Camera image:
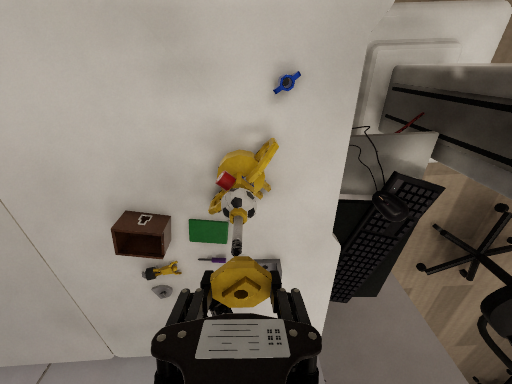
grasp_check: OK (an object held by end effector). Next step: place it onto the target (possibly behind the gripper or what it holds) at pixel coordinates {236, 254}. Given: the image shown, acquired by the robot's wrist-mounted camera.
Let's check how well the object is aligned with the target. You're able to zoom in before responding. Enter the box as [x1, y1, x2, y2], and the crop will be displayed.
[190, 230, 290, 330]
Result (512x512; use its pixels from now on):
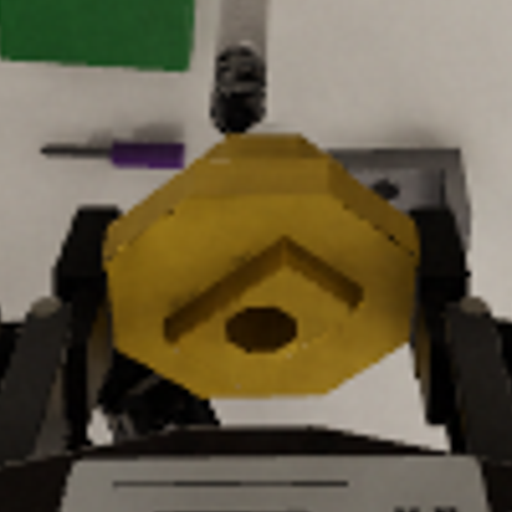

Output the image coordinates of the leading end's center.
(265, 192)

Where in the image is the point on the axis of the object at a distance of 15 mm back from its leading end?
(263, 265)

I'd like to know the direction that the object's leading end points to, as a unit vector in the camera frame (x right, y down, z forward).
[-0.04, -0.49, 0.87]

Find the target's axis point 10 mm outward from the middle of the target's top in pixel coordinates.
(234, 168)

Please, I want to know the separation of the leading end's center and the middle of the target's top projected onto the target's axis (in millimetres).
12.4

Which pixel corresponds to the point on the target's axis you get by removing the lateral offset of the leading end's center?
(234, 179)

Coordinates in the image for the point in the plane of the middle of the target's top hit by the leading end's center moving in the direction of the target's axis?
(266, 137)

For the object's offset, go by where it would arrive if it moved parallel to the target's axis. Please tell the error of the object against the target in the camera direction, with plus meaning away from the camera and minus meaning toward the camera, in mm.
+3.0 mm
